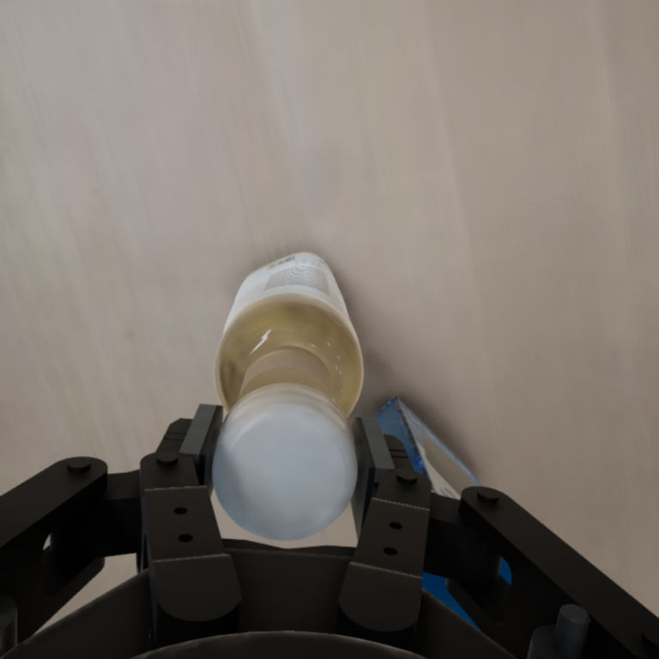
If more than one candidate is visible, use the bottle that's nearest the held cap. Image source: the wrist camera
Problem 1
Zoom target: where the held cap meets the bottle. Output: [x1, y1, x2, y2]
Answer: [160, 290, 450, 580]
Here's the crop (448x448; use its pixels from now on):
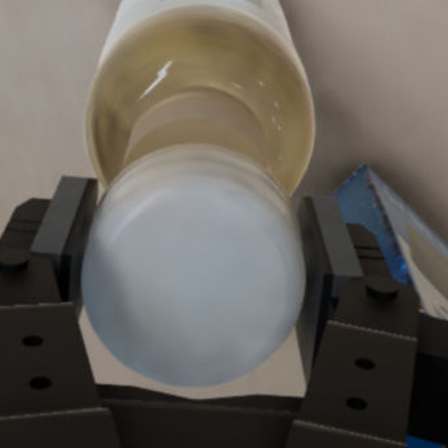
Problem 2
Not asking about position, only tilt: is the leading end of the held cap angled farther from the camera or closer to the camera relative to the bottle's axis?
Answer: farther
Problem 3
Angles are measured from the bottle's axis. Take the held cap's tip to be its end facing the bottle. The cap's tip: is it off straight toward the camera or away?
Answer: Away, by 5.2°.
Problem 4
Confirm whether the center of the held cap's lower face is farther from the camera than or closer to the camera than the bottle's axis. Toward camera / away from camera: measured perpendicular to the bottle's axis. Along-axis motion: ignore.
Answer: closer
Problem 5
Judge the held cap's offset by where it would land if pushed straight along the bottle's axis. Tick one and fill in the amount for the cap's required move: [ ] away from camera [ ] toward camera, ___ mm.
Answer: Away from camera, 3.2 mm
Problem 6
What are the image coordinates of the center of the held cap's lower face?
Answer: (195, 245)
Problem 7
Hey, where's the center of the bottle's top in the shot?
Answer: (195, 191)
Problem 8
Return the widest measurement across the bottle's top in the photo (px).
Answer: 154 px
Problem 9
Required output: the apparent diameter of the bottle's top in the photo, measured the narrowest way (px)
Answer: 142 px
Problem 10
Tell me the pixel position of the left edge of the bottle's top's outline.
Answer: (117, 186)
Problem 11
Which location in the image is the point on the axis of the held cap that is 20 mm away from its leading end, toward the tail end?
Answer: (193, 286)
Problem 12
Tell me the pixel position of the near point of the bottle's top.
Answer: (200, 117)
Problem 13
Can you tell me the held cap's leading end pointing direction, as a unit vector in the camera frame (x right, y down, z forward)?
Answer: [-0.05, -0.17, 0.98]
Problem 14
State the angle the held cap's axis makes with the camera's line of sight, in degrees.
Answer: 20.5°
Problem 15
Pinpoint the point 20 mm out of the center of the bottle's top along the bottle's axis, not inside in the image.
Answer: (192, 228)
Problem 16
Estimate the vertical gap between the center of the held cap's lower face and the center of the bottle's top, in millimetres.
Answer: 34.7 mm
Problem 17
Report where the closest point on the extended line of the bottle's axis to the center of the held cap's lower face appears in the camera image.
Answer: (190, 260)
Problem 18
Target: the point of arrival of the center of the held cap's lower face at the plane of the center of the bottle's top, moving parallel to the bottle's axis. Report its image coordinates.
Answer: (199, 178)
